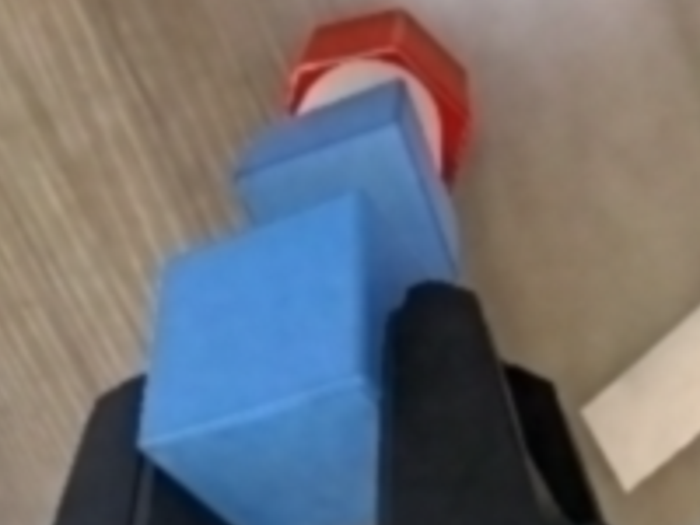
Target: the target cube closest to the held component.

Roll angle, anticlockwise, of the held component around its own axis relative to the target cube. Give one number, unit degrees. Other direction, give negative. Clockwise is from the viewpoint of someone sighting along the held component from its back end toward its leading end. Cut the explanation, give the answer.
6.8

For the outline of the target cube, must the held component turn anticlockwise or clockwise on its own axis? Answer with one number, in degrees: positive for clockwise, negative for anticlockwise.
6.8

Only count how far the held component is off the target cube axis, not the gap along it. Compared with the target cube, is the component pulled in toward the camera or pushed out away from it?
Pulled in

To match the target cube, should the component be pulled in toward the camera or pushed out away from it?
Pushed out

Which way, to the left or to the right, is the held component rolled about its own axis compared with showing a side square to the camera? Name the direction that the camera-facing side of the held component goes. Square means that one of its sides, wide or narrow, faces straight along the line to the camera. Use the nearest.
Left

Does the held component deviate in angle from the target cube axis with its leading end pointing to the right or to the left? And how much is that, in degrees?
Left, 9.0 degrees

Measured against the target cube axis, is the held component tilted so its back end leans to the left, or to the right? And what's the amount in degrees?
Right, 9.0 degrees

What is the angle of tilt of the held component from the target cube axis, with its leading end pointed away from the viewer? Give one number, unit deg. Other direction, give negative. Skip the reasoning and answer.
-25.5

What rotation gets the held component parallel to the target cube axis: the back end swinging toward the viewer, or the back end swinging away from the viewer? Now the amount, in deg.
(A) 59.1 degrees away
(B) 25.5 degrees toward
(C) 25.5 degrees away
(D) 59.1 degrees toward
B

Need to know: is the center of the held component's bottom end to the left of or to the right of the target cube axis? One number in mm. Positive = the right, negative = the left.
-2.3

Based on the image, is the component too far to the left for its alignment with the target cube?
Yes
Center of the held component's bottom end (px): (316, 291)
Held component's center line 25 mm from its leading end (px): (313, 454)
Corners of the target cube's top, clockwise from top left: (229, 176), (399, 116), (461, 283), (296, 335)
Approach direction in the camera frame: [0.19, -0.24, 0.95]
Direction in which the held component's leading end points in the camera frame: [0.08, -0.65, 0.76]
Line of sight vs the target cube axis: 21.4 degrees
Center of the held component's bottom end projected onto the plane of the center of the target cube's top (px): (336, 204)
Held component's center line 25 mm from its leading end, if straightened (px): (295, 381)
